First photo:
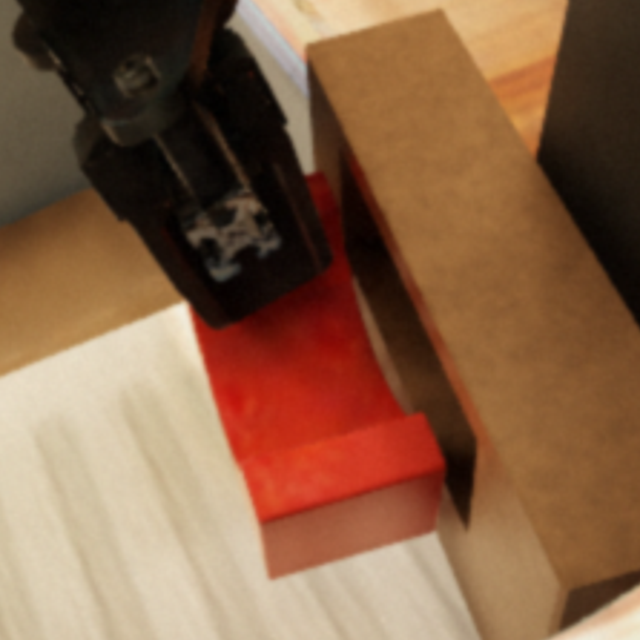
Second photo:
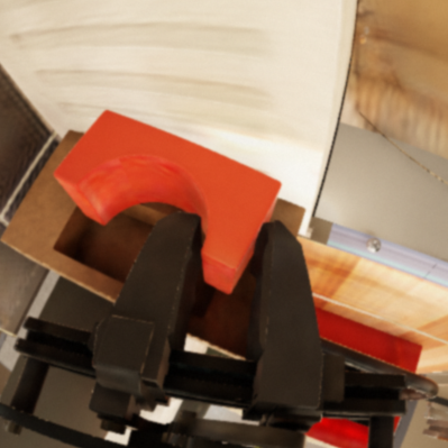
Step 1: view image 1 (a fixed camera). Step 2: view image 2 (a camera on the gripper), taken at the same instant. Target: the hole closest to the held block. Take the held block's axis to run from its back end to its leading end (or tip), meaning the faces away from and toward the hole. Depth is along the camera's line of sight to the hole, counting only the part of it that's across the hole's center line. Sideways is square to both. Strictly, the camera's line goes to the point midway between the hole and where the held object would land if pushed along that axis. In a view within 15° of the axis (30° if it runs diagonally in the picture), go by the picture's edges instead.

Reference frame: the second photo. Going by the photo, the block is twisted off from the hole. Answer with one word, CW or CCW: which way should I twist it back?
CCW
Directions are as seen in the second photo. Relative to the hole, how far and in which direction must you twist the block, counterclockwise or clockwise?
Twist it 6° counterclockwise.
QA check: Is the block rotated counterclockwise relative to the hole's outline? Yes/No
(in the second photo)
No
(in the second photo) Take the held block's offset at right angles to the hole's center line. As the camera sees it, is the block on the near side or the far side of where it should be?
the far side
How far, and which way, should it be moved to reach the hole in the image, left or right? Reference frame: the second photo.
14 mm left
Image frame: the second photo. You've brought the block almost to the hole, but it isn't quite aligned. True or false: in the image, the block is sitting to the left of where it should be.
False
